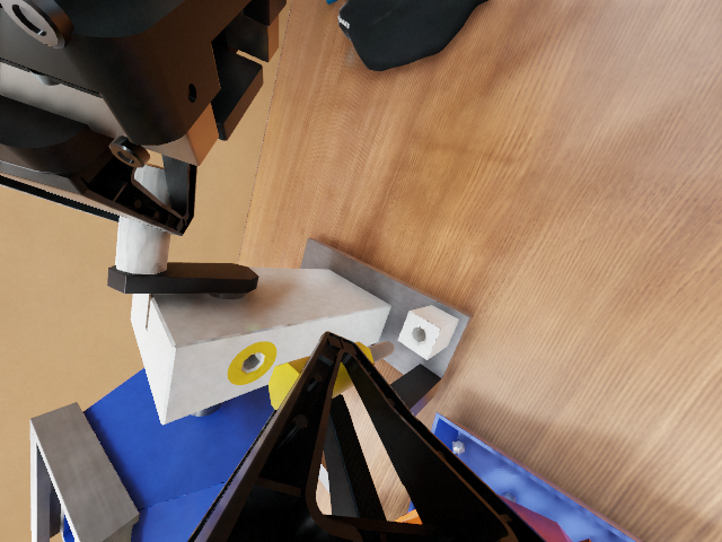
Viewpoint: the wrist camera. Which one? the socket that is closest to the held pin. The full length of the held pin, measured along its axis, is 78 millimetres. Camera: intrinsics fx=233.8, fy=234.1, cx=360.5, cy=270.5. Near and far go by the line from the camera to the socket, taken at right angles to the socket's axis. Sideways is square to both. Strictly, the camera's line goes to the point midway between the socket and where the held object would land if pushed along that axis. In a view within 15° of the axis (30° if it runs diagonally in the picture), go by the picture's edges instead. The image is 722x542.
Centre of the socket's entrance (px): (417, 334)
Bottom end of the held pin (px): (391, 346)
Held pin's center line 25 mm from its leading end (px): (370, 355)
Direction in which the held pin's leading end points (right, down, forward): [0.53, 0.10, 0.84]
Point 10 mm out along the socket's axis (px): (411, 337)
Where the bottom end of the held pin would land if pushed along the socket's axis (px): (412, 336)

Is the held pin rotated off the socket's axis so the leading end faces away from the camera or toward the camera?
Away

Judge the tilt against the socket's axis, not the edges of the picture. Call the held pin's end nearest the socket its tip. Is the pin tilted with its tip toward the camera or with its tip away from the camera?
It's tilted 8° with its tip away from the camera.

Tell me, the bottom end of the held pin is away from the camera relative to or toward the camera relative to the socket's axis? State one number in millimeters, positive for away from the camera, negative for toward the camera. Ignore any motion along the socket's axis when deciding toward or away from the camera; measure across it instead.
4.1

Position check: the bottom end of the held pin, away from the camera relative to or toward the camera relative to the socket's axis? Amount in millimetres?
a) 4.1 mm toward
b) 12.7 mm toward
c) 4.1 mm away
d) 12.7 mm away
c
